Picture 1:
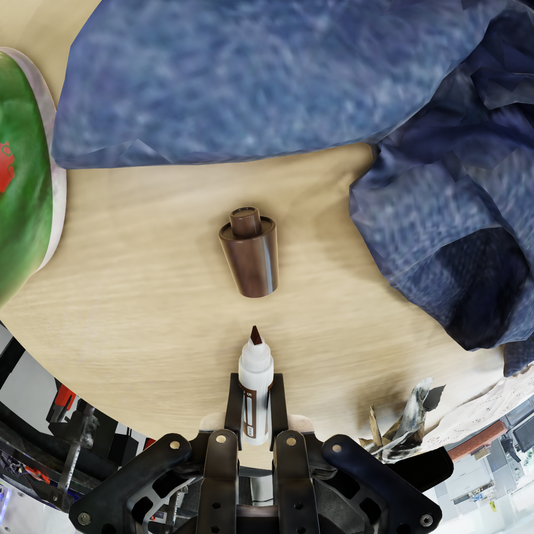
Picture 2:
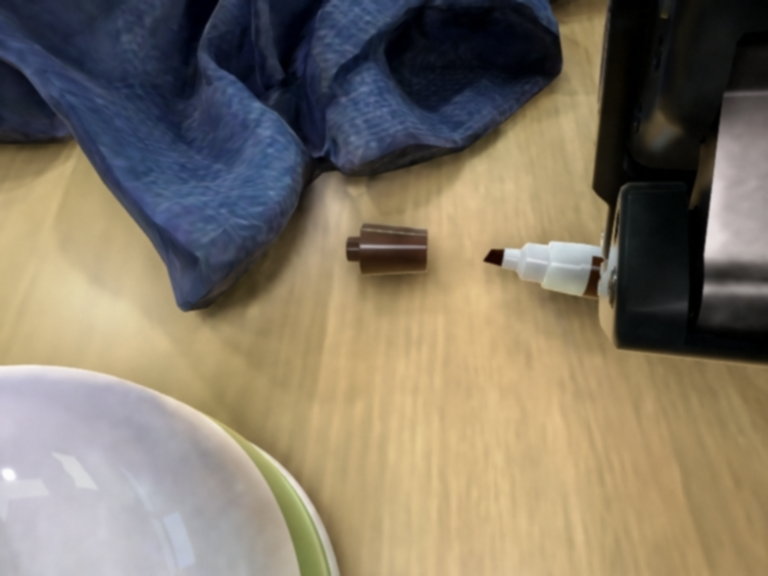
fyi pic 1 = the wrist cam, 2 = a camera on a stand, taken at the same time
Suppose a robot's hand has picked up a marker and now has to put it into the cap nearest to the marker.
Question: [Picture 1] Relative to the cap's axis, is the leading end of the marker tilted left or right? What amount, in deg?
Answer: right, 10.4°
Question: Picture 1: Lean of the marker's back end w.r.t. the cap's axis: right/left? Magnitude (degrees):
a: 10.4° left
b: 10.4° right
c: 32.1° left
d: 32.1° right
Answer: a
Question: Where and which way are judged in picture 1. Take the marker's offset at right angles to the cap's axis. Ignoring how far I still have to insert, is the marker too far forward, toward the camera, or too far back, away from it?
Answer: It's too far forward.
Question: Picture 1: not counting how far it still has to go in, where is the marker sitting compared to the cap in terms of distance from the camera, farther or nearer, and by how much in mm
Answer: nearer, 2.5 mm
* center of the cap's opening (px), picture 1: (258, 284)
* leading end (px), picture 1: (256, 328)
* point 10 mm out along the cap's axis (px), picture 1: (262, 304)
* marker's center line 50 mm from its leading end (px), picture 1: (255, 392)
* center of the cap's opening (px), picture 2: (427, 250)
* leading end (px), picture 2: (483, 256)
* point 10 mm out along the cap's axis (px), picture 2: (455, 250)
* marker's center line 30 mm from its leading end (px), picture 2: (575, 270)
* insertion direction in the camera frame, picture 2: [-1.00, -0.03, 0.09]
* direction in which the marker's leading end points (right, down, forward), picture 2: [-0.97, -0.17, 0.19]
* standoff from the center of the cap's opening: 0.0195 m
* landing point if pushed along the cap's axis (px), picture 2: (426, 255)
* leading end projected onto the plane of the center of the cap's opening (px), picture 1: (246, 291)
